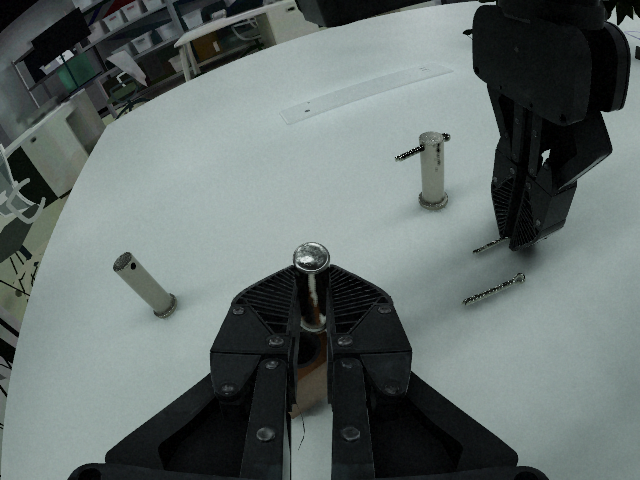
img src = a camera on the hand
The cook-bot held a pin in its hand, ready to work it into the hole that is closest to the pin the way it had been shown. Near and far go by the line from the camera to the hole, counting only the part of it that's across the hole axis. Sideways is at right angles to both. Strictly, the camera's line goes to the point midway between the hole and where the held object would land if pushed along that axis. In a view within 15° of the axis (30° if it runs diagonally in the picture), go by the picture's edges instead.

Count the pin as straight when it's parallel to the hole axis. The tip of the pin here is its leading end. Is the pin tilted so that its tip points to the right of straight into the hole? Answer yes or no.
no
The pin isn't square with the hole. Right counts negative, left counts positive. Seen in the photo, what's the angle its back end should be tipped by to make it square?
7.5°
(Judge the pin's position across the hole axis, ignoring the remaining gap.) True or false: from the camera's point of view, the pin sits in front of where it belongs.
False
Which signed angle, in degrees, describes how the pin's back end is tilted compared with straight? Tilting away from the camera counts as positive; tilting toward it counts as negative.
-14.5°
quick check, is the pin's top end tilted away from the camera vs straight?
no
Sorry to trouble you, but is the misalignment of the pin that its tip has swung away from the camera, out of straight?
Yes
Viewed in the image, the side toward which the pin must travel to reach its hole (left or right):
Left
